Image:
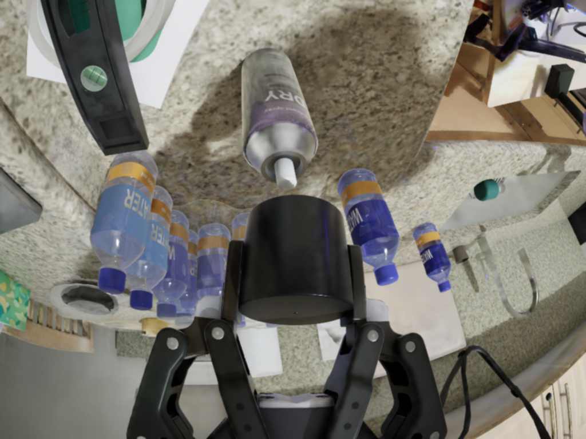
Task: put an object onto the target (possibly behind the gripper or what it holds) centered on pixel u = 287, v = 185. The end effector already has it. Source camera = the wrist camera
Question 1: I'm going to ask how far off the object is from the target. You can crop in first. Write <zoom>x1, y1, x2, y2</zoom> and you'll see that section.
<zoom>210, 140, 400, 330</zoom>
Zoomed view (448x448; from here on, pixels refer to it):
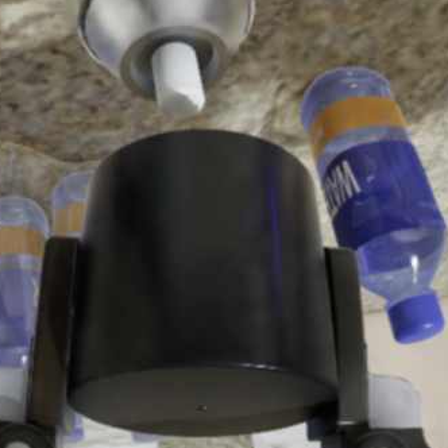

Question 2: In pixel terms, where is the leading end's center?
(201, 203)

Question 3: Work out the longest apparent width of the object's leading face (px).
229

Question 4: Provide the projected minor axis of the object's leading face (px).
130

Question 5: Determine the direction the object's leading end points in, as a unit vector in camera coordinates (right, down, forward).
[0.00, -0.81, 0.58]

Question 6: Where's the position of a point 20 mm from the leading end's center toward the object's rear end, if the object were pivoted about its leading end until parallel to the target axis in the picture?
(215, 285)

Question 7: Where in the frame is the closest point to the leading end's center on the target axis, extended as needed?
(200, 209)

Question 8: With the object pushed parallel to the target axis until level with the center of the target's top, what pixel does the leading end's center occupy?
(182, 99)

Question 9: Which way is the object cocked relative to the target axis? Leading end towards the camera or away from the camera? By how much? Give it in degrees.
5° away

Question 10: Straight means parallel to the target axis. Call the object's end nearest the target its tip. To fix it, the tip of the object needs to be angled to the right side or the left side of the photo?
It needs to be angled to the left side.

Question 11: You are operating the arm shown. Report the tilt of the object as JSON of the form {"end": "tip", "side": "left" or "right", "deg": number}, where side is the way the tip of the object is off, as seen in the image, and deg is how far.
{"end": "tip", "side": "right", "deg": 8}

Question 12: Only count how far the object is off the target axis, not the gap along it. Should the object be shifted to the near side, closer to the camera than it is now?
No

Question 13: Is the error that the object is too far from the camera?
No
